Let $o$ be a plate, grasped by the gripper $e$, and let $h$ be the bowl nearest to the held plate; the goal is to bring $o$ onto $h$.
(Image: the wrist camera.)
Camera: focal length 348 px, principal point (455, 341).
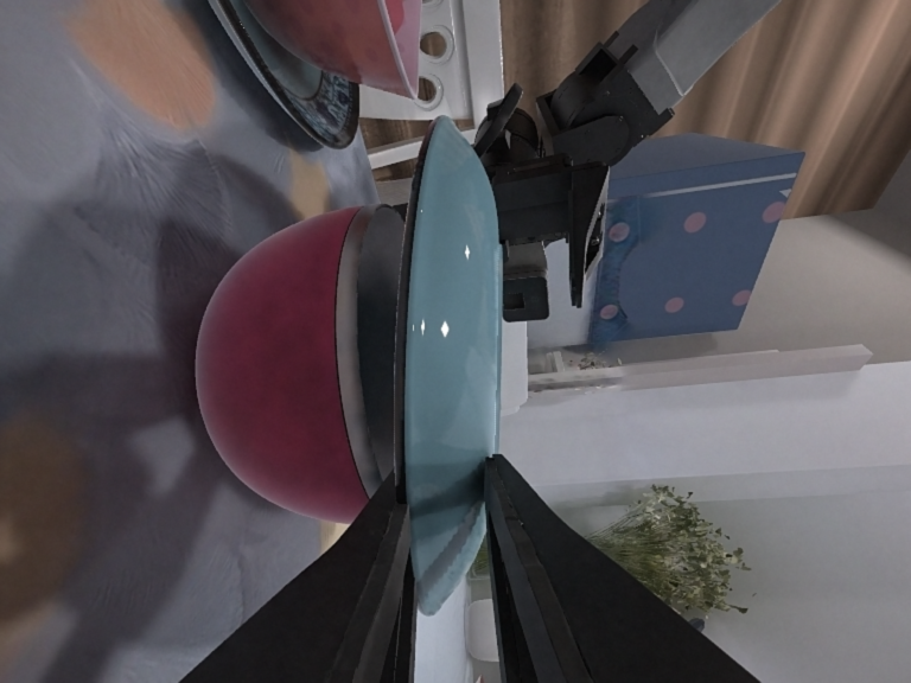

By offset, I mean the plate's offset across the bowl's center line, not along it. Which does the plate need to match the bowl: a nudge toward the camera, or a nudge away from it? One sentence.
It needs a nudge toward the camera.
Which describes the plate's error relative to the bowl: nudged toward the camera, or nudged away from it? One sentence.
It's nudged away from the camera.
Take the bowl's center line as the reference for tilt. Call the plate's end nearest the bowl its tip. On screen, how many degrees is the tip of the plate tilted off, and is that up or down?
7°, up
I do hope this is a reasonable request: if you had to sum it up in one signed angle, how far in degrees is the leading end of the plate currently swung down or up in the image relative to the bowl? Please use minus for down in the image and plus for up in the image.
+7°
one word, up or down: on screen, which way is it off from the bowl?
down
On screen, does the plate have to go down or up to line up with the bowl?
Up
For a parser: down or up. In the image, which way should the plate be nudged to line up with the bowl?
up
